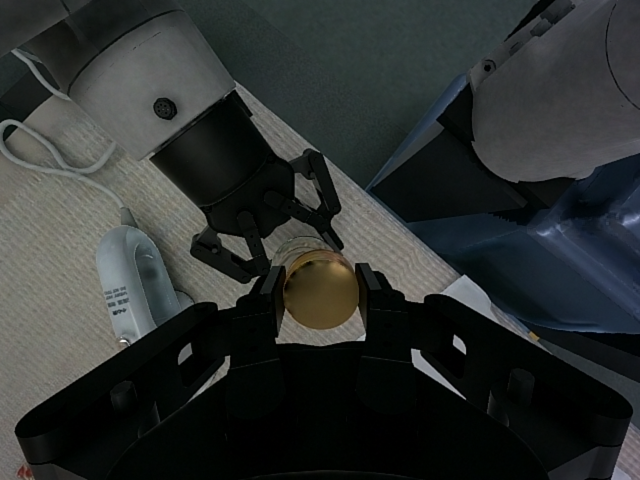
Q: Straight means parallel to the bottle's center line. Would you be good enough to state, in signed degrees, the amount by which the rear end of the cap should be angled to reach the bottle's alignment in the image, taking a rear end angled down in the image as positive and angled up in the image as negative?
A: -14°
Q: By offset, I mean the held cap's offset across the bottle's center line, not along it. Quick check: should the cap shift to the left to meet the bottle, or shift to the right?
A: It should shift to the left.
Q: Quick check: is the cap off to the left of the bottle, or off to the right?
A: It's off to the right.
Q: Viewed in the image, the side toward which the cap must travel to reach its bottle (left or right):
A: Left
